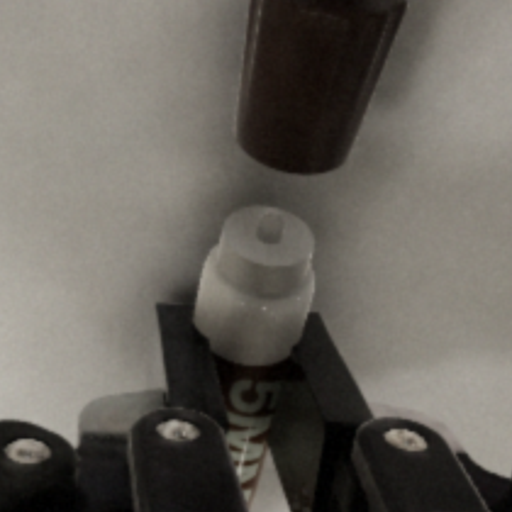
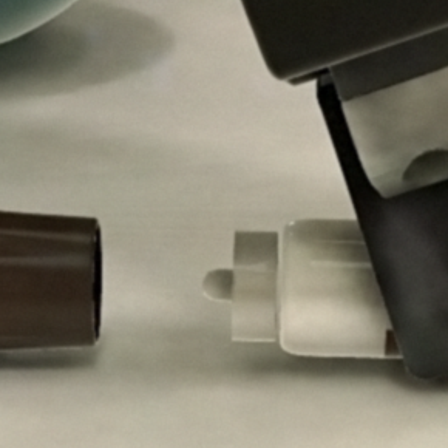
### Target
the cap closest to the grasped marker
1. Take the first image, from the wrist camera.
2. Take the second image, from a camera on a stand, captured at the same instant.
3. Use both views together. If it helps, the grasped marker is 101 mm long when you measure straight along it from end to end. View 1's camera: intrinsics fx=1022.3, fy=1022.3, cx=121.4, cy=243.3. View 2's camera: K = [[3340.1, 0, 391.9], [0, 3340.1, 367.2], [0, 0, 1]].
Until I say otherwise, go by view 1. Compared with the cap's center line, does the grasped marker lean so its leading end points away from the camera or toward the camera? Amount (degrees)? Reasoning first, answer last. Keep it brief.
Leading end at (273, 214)
30 mm back along its center line: (239, 358)
If it were straight, that would be at (237, 359)
The difference has a component of 2.1 px away from the camera
At about 4.41 px/mm, that's 2.1 / 4.41 = 0.5 mm
Its back end leans asin(0.5 / 30) = 1° that way, so its leading end points toward the camera
So: toward, 1°

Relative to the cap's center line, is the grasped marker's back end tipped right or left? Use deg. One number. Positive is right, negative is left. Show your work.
Leading end at (273, 214)
30 mm back along its center line: (239, 358)
If it were straight, that would be at (237, 359)
The difference has a component of 0.8 px right
At about 6.28 px/mm, that's 0.8 / 6.28 = 0.1 mm
Its back end leans asin(0.1 / 30) = 0° that way
So: 0

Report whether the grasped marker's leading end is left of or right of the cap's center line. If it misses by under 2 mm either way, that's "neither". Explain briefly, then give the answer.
Leading end at (273, 214), cap at (291, 140)
Gap along the axis ≈ 12.7 mm
Pushed straight in, it lands at (292, 140)
Its miss has a component of 0.1 px right
Scale that way ≈ 7.54 px/mm
Offset = 0.1 / 7.54 = 0.0 mm
So: neither
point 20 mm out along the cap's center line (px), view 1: (264, 253)
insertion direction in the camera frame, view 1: [0.10, -0.76, -0.64]
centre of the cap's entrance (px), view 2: (97, 282)
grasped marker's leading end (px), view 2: (201, 284)
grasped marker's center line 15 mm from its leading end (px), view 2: (324, 287)
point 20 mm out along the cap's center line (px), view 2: (261, 285)
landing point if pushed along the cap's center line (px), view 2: (97, 283)
